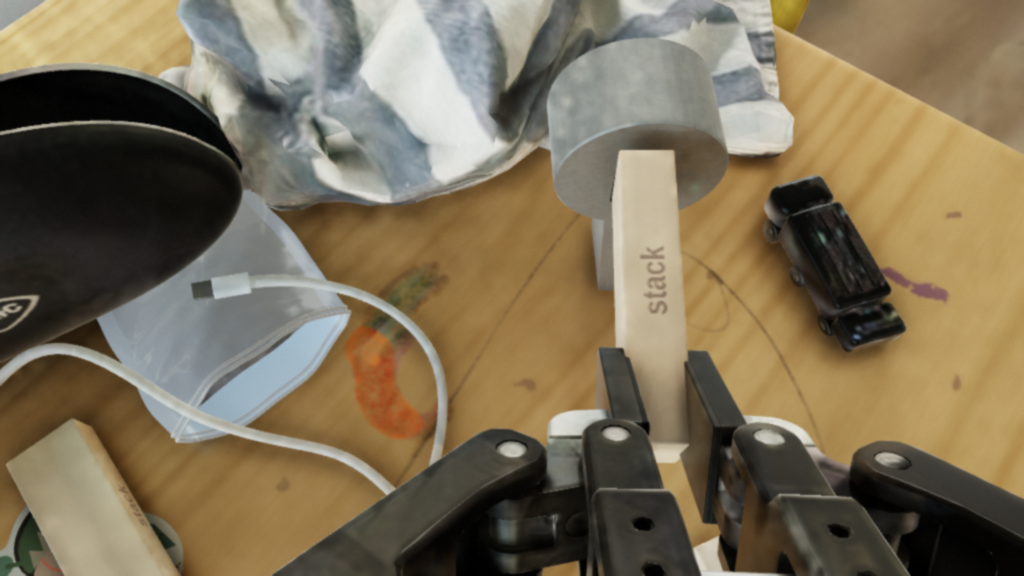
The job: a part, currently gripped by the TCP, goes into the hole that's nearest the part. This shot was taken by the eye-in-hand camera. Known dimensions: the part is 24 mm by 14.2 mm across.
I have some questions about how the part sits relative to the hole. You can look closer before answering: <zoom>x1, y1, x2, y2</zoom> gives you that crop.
<zoom>380, 26, 930, 576</zoom>
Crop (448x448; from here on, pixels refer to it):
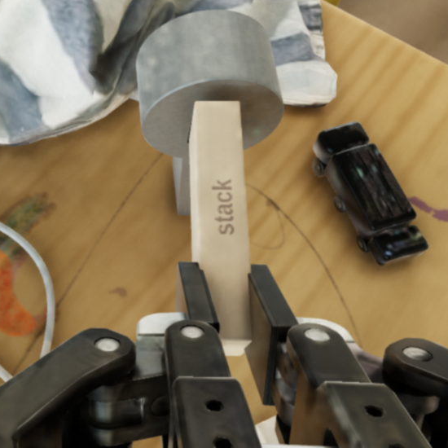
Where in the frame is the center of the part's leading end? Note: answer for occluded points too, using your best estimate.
(212, 120)
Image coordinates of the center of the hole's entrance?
(211, 123)
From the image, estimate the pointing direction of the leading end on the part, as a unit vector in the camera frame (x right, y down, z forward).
[0.03, -0.92, 0.39]
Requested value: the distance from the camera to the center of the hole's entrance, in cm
21.1 cm
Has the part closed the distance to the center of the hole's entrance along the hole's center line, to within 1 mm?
No
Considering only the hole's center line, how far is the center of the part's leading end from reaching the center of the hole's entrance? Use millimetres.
6.9 mm
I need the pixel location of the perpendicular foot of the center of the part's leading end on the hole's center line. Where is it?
(214, 139)
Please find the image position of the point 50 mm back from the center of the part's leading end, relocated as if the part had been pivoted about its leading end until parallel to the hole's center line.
(233, 260)
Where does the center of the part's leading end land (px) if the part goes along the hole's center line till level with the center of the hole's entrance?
(210, 103)
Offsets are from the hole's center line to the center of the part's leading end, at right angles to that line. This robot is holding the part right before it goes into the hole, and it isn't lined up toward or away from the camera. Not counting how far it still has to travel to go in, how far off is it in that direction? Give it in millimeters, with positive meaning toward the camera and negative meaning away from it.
+12.2 mm
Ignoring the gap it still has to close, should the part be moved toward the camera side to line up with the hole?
No
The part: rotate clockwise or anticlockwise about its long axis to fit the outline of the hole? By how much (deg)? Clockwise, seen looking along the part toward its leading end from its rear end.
Clockwise, 2°
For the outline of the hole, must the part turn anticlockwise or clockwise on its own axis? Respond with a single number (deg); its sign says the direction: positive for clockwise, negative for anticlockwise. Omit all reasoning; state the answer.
2
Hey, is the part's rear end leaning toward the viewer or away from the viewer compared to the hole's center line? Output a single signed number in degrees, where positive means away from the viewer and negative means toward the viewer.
1
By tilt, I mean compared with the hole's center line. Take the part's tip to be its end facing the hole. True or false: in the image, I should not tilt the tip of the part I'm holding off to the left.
False
